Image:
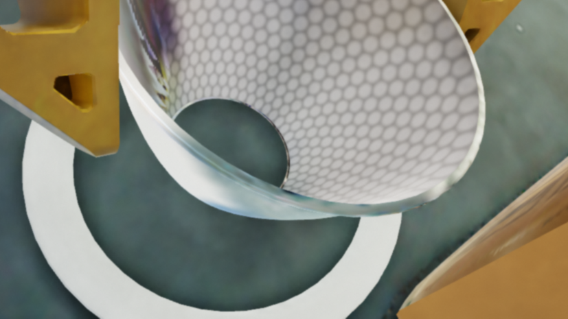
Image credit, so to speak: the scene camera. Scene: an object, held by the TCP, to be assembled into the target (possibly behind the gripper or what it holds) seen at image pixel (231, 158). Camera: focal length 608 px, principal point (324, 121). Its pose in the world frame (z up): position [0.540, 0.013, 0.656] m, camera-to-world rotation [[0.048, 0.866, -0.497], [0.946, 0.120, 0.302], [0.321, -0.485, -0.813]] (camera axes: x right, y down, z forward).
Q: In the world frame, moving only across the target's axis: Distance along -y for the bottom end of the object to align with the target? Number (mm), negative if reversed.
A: -1.1

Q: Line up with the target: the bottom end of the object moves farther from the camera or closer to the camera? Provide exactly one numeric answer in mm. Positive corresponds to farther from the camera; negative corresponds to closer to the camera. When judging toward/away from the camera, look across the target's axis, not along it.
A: -0.1

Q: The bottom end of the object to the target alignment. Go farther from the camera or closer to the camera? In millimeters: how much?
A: Closer, 0.1 mm

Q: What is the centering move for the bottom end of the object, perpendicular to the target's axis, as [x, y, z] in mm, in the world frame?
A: [0.5, 1.1, 0.0]

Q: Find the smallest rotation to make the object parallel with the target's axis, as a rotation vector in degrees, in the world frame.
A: [8, 5, 0]

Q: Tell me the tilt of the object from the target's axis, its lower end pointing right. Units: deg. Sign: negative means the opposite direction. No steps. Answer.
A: -6

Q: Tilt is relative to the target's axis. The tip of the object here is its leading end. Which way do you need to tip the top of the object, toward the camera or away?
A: toward
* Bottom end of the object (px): (230, 149)
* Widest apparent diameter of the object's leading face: 143 px
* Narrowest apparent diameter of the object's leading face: 114 px
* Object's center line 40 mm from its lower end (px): (301, 40)
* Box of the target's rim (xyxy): [67, 35, 372, 315]
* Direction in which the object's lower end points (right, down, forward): [-0.44, 0.54, 0.71]
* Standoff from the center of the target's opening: 3.6 mm
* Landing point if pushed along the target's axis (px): (227, 156)
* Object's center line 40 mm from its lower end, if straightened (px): (273, 50)
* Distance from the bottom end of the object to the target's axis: 1.2 mm
